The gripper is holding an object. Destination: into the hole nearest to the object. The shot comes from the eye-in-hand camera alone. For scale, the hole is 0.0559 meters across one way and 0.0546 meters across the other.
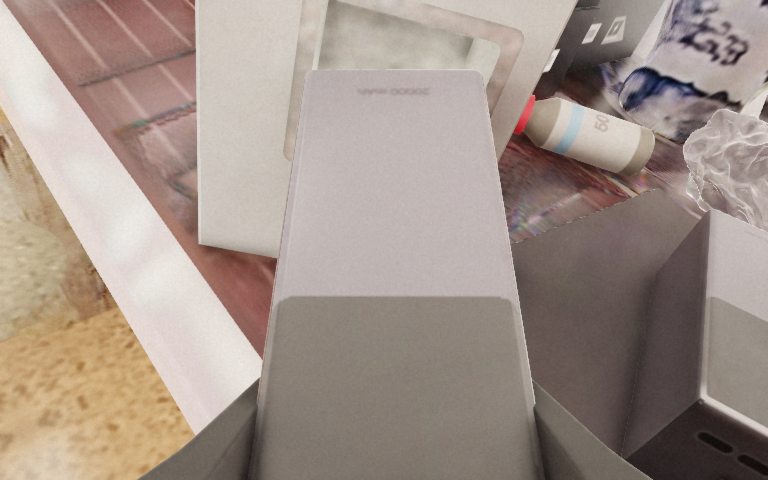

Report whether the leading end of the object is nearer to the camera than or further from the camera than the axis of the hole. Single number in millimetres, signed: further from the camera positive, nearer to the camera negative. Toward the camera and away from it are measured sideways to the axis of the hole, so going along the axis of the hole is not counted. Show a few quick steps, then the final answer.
Leading end at (392, 129), hole at (392, 102)
Gap along the axis ≈ 10.2 mm
Pushed straight in, it lands at (393, 113)
Its miss has a component of 11.0 px further from the camera
Scale that way ≈ 2.68 px/mm
Offset = 11.0 / 2.68 = 4.1 mm
Answer: 4.1
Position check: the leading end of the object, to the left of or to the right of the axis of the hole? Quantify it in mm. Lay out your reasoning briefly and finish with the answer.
Leading end at (392, 129), hole at (392, 102)
Gap along the axis ≈ 10.2 mm
Pushed straight in, it lands at (393, 113)
Its miss has a component of 0.3 px to the right
Scale that way ≈ 2.96 px/mm
Offset = 0.3 / 2.96 = 0.1 mm
Answer: 0.1 mm right
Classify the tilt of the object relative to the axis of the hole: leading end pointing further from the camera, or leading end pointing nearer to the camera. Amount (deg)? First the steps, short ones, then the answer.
If it were straight, the object would be seen about 31° from end-on
It's seen about 44° from end-on
Its rear end leans 44 - 31 = 13° further from the camera, so its leading end points nearer to the camera
Answer: 13° nearer
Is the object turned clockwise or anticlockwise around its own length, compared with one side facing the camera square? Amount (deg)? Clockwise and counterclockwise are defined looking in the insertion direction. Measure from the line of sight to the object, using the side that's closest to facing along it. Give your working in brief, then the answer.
Across its leading end, its midline runs from (315, 129) to (470, 129)
Square to the camera, that would run from (315, 130) to (470, 128)
So it's rolled about 1° clockwise
Answer: 1° clockwise
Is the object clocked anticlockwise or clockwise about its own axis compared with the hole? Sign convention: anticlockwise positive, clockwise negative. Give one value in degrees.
14
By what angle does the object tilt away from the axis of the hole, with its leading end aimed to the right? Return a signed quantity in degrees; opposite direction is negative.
-1
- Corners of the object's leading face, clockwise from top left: (305, 66), (482, 66), (461, 178), (323, 178)
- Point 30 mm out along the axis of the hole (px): (392, 153)
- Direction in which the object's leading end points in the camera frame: [0.01, -0.83, 0.55]
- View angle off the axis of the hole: 28°
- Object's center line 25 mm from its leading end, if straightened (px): (392, 175)
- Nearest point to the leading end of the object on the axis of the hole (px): (392, 118)
